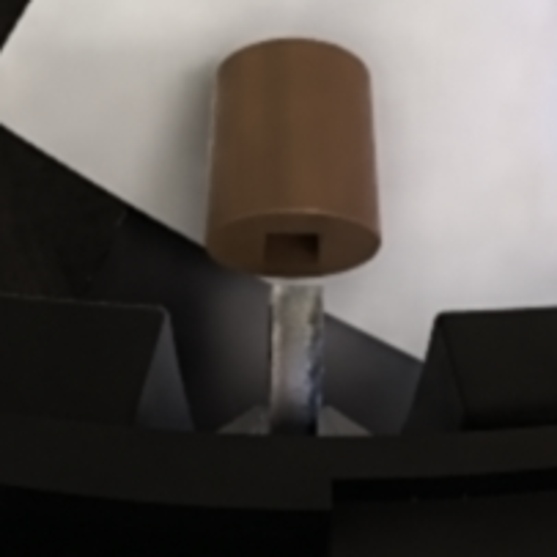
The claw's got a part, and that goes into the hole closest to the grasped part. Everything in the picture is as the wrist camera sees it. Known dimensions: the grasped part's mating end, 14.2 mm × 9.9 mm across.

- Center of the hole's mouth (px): [292, 248]
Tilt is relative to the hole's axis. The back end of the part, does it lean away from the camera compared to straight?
Yes
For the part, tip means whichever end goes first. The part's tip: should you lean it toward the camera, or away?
away
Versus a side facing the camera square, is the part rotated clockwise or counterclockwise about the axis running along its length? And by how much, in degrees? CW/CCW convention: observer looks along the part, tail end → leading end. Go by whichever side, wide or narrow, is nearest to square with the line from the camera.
Clockwise, 2.8 degrees
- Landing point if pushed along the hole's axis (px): [295, 245]
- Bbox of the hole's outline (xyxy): [263, 232, 324, 263]
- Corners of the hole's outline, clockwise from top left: [265, 232], [324, 233], [318, 263], [263, 262]
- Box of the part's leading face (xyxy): [270, 283, 323, 288]
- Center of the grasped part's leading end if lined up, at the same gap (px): [292, 289]
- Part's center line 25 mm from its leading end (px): [293, 406]
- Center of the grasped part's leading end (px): [295, 286]
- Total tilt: 16.3 degrees
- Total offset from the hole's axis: 1.8 mm
